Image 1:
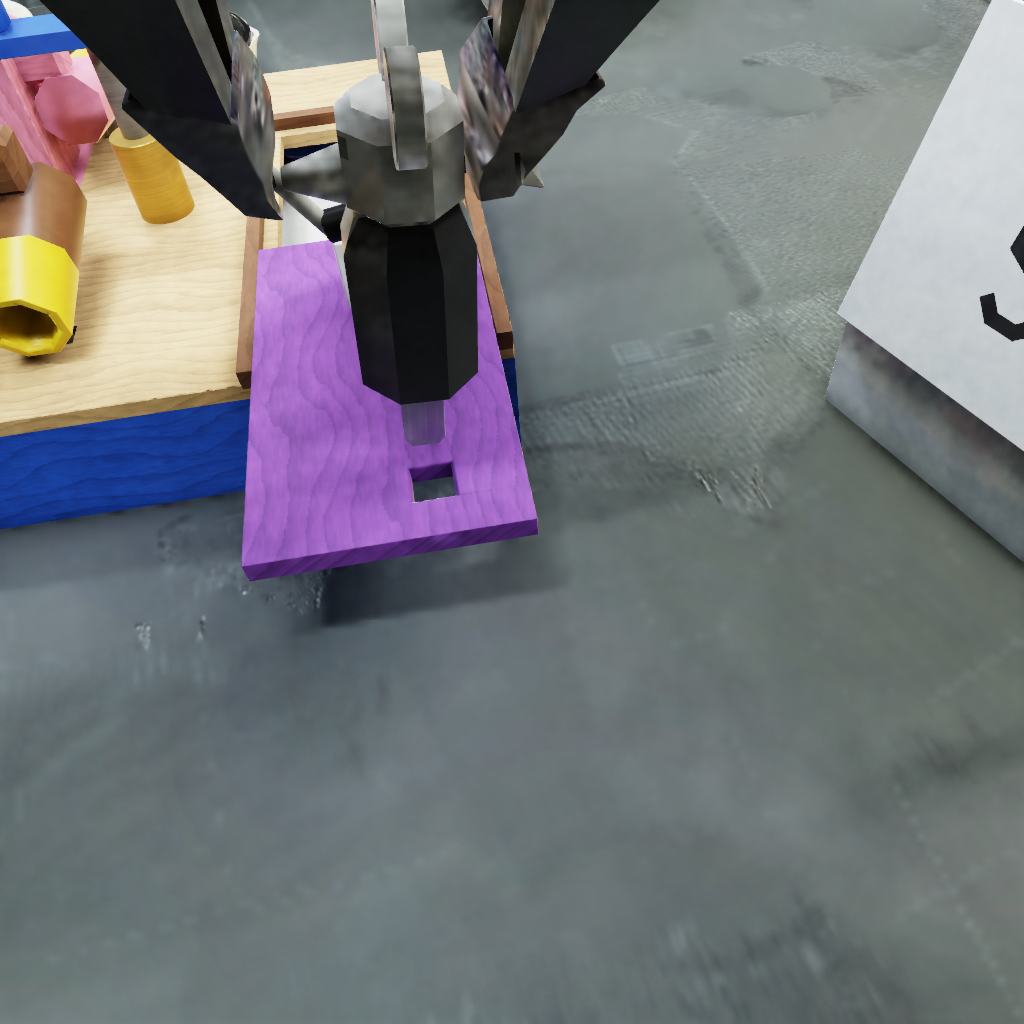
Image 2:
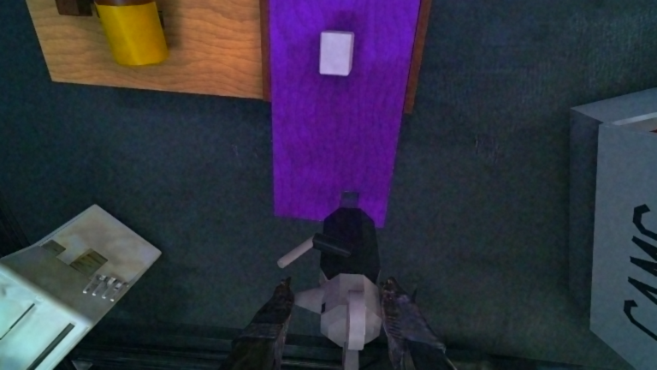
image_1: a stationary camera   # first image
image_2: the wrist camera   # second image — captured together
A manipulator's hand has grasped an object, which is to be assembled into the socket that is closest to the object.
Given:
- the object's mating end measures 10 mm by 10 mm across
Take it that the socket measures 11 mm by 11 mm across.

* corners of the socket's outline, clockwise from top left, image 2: (340, 191), (358, 193), (356, 209), (338, 207)
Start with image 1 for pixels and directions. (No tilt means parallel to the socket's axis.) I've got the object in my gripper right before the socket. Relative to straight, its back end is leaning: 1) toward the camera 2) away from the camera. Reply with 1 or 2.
1
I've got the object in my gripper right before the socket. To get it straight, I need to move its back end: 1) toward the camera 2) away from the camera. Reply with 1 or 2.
2
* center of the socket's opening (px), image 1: (432, 480)
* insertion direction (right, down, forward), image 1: [0.06, 0.64, 0.77]
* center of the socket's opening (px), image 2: (348, 200)
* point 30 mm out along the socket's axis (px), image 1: (414, 394)
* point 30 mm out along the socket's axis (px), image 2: (344, 226)
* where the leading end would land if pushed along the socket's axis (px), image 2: (349, 193)
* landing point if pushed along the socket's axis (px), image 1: (430, 467)
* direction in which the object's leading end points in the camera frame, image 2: [0.04, -0.49, 0.87]
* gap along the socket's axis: 12 mm
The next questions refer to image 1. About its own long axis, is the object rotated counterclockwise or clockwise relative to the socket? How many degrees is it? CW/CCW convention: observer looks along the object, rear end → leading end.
counterclockwise, 1 degree
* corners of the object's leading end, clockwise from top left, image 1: (406, 425), (438, 421), (442, 444), (409, 448)
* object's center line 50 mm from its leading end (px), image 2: (349, 262)
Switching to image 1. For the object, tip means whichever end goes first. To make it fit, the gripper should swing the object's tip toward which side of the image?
Right
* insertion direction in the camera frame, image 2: [0.12, -0.45, 0.89]
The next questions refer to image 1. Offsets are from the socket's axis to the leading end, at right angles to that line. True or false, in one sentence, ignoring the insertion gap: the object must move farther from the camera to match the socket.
False, it must not move farther from the camera.
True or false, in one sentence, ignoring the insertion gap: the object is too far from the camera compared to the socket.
True, it is too far from the camera.
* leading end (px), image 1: (424, 434)
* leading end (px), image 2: (348, 203)
